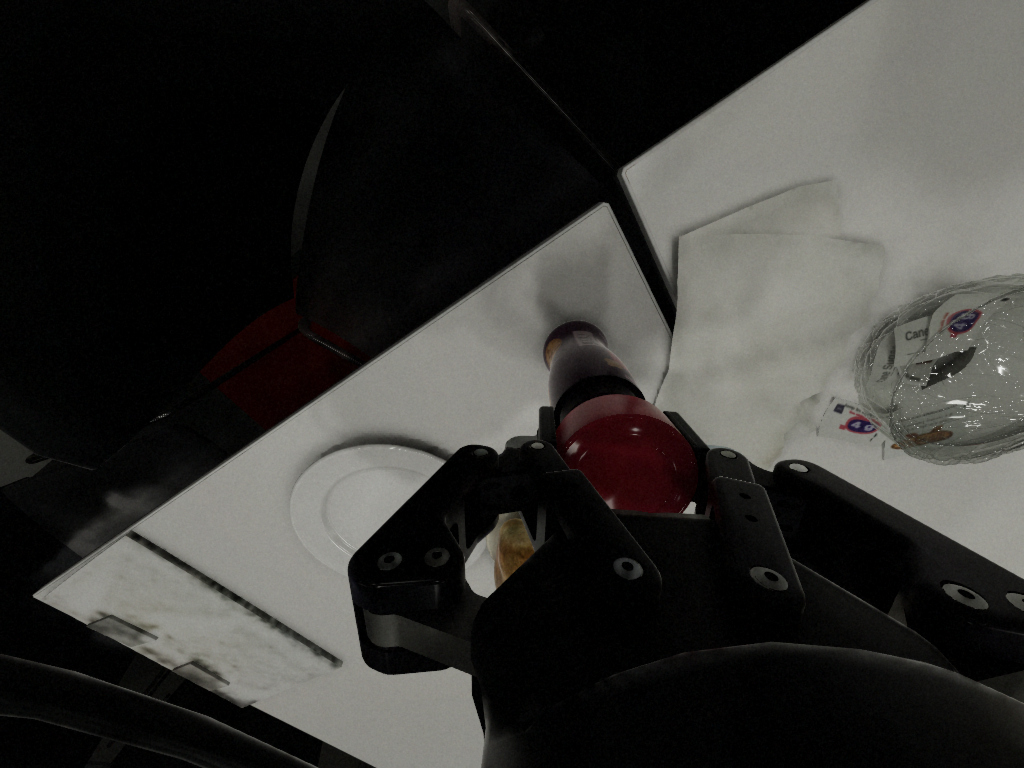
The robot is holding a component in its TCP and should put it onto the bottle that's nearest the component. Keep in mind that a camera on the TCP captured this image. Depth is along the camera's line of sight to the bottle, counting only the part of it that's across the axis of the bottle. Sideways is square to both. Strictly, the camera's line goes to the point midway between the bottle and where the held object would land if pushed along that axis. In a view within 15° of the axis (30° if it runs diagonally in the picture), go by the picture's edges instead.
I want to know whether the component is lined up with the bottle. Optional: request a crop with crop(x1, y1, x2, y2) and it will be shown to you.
crop(480, 340, 770, 630)
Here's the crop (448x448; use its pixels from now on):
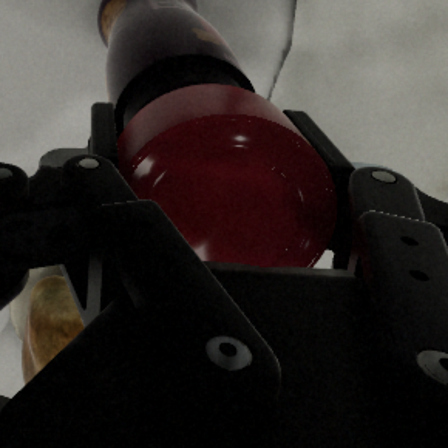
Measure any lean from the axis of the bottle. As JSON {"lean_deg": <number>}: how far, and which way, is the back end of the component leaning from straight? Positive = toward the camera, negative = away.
{"lean_deg": 10}
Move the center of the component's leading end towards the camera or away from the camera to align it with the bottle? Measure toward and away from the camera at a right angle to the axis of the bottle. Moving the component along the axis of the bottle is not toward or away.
away
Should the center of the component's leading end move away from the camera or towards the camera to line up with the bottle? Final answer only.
away
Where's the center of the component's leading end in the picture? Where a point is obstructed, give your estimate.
[205, 173]
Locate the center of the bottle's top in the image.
[192, 138]
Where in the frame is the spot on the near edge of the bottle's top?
[172, 84]
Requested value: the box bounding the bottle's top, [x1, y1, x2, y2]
[127, 81, 258, 189]
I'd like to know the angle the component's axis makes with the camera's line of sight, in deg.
29
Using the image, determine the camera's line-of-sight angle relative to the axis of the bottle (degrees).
36
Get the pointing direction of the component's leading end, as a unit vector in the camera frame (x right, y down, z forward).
[0.08, -0.30, 0.95]
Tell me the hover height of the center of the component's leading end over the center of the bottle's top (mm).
32.9
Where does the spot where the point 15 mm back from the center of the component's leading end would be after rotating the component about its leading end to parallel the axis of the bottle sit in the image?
[220, 212]
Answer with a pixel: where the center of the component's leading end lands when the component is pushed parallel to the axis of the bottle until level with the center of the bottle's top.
[181, 108]
